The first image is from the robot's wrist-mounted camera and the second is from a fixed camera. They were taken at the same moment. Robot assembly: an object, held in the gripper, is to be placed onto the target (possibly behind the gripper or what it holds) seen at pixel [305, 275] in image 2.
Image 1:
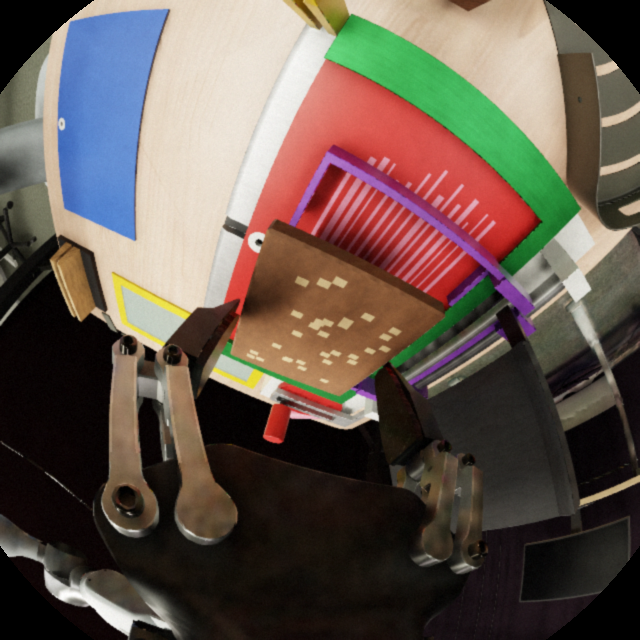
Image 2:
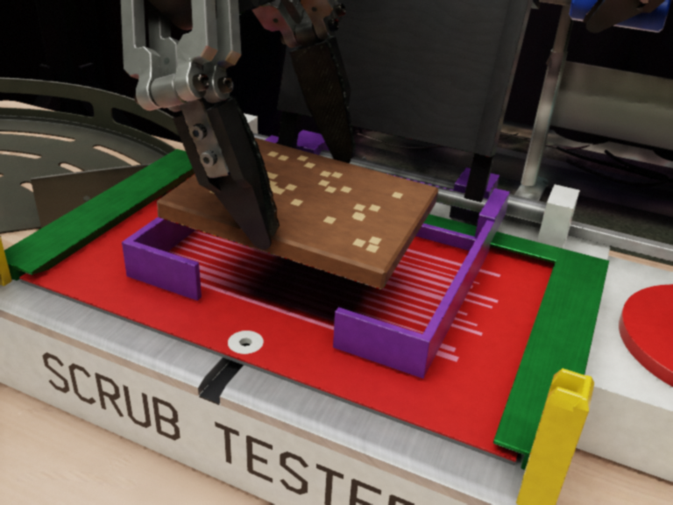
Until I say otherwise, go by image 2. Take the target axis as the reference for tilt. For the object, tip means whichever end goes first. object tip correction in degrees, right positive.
3.2
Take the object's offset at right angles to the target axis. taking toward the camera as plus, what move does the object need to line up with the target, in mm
-6 mm
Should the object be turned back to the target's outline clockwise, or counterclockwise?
clockwise
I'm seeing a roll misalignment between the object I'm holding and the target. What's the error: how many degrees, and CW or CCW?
2.7° CCW
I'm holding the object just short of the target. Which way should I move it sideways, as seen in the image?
Right.
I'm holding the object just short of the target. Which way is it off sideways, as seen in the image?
Left.
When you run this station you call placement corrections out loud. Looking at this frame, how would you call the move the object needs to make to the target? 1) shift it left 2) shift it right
2
